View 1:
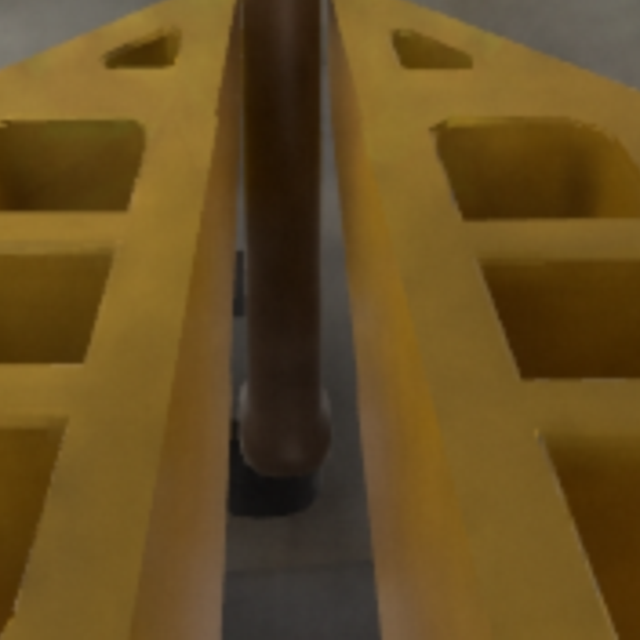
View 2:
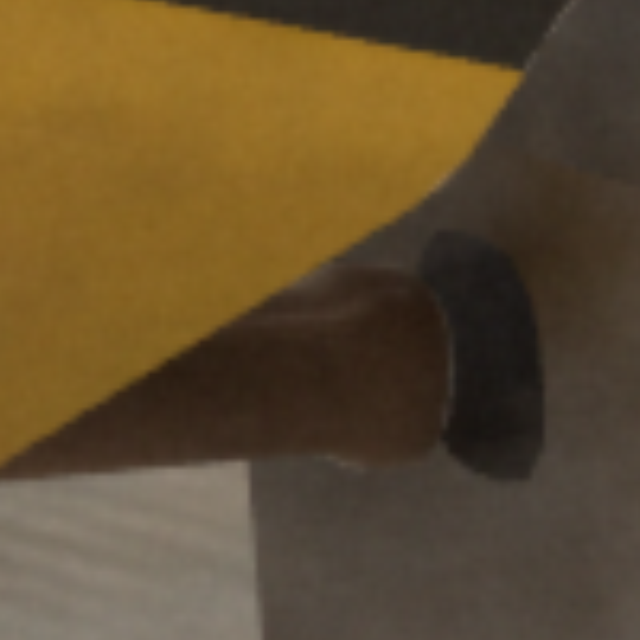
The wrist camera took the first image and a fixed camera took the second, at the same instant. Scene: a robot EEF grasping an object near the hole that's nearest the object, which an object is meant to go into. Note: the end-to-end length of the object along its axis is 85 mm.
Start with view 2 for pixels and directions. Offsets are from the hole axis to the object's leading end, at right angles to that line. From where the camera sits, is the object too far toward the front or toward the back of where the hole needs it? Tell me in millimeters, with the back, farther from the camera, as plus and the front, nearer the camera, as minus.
+1.8 mm
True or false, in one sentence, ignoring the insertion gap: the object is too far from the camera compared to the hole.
True, it is too far from the camera.
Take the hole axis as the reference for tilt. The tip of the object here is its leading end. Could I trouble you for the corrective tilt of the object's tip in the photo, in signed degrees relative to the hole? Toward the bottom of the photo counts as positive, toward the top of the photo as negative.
-6°
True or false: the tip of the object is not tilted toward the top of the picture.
True
